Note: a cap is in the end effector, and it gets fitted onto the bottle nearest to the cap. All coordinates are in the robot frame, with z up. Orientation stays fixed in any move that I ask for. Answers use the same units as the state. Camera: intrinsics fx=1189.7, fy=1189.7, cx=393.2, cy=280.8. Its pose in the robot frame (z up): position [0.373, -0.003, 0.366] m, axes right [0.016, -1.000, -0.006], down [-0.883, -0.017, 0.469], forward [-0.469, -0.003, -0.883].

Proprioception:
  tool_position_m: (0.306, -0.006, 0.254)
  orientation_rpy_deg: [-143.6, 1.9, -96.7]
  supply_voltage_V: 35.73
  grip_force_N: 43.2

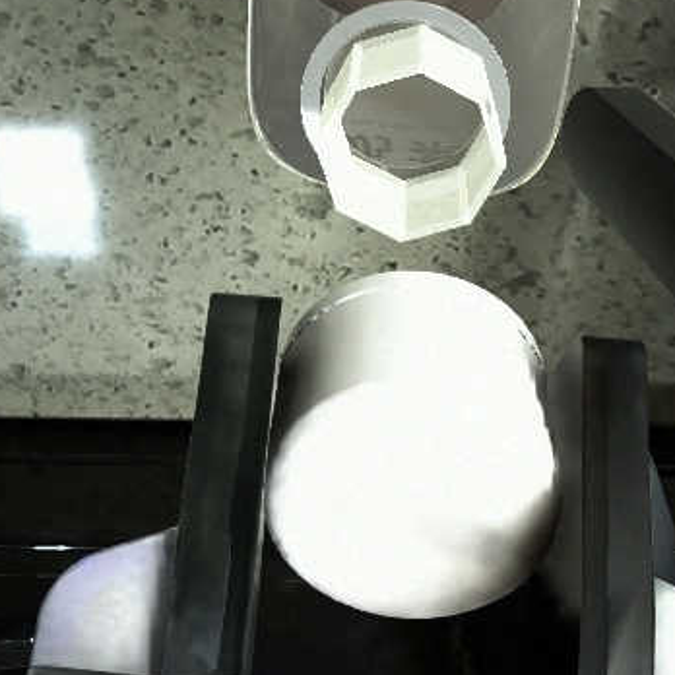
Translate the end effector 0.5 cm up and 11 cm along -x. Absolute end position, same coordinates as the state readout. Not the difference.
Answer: (0.196, -0.006, 0.259)
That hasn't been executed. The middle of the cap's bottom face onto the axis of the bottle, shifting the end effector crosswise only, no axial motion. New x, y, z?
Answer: (0.321, -0.006, 0.254)
